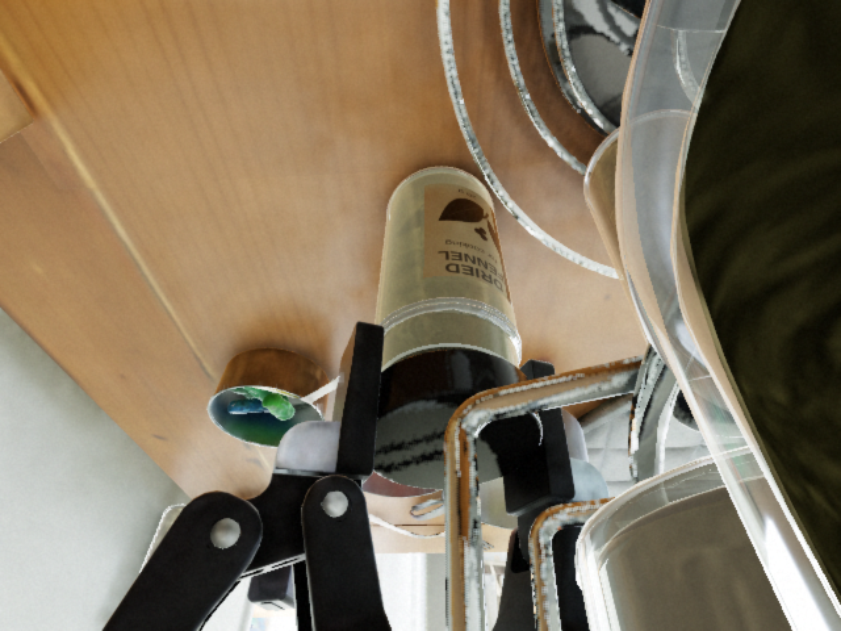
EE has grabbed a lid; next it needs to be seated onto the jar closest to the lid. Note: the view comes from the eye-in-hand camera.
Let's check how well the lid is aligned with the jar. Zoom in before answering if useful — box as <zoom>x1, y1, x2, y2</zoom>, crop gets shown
<zoom>270, 240, 570, 540</zoom>
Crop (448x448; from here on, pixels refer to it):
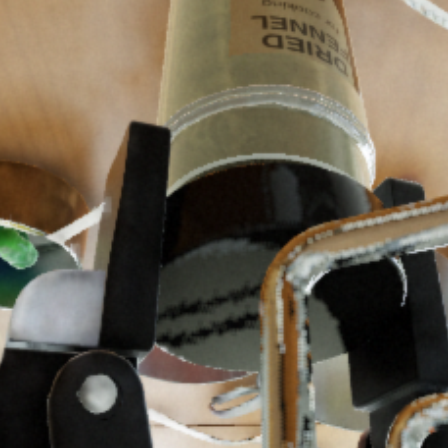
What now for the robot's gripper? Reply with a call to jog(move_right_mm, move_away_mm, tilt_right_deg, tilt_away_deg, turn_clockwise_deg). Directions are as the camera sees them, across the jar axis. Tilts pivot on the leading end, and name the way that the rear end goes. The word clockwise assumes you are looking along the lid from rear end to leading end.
jog(0.3, -0.3, -4, 1, 0)
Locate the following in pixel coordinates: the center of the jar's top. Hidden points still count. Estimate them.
(264,227)
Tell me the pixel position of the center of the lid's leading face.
(263,247)
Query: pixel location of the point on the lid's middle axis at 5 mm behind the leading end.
(266,271)
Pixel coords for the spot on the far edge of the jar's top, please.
(266,286)
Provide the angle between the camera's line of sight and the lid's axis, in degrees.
55.0
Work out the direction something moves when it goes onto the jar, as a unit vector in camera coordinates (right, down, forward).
[0.01, -0.70, 0.71]
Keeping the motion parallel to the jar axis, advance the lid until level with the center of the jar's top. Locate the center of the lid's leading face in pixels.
(263,228)
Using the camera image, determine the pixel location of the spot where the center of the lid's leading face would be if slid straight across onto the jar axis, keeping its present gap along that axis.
(265,246)
